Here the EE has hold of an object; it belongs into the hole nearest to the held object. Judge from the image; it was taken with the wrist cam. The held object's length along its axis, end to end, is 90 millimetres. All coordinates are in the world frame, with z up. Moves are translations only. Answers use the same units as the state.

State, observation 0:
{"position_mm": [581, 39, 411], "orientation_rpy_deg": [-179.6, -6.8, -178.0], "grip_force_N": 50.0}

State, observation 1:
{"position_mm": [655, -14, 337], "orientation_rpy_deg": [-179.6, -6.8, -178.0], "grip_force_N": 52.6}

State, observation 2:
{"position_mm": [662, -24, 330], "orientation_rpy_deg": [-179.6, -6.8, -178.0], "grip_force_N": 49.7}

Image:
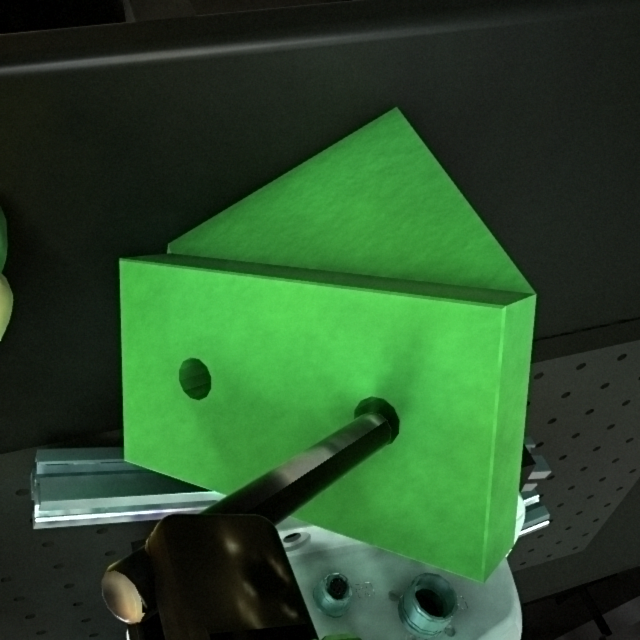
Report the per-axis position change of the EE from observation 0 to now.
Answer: [81, -63, -81]
